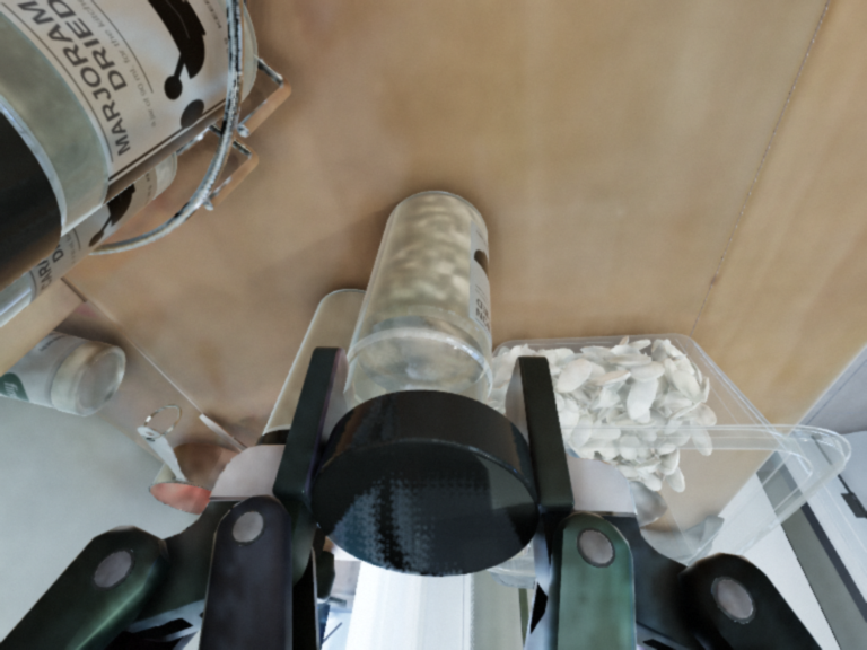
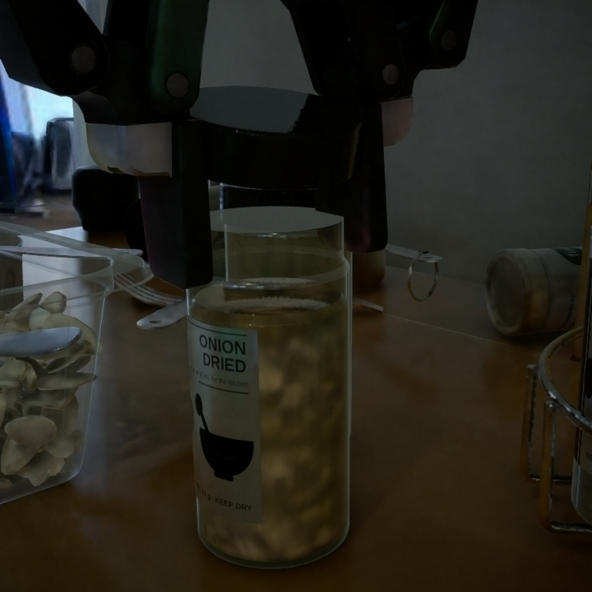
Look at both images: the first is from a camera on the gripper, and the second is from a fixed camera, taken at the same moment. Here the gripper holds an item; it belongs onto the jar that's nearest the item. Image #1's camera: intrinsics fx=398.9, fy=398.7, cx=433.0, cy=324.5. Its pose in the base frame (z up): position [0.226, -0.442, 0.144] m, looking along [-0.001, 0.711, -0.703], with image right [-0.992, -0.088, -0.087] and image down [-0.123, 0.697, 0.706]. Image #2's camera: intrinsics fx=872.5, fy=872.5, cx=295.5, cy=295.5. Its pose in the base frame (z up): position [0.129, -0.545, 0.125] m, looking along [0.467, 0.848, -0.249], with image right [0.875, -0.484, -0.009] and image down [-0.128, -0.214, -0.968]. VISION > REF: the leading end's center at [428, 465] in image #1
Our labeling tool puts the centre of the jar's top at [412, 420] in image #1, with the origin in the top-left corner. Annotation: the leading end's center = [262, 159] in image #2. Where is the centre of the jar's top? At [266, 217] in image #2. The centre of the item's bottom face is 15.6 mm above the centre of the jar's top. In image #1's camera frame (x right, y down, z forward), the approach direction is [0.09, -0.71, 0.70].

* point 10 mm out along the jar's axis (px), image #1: [407, 456]
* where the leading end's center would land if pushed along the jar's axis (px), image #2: [263, 224]

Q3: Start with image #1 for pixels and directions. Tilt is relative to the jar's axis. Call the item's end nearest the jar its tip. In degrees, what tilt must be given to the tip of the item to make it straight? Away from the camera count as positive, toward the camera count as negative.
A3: -13°

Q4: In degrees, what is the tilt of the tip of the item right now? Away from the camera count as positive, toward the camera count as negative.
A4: +13°
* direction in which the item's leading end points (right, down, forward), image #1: [0.06, -0.53, 0.84]

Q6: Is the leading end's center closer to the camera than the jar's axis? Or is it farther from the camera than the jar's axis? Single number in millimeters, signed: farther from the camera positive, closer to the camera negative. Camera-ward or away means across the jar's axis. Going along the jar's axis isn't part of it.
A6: -8.5

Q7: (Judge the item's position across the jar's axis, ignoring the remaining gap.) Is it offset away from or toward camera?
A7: Toward
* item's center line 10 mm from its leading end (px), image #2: [266, 117]
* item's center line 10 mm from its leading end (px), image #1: [424, 507]
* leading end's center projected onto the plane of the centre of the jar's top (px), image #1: [434, 405]
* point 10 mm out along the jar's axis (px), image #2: [265, 178]

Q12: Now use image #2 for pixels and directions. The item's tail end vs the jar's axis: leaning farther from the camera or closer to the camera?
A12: closer
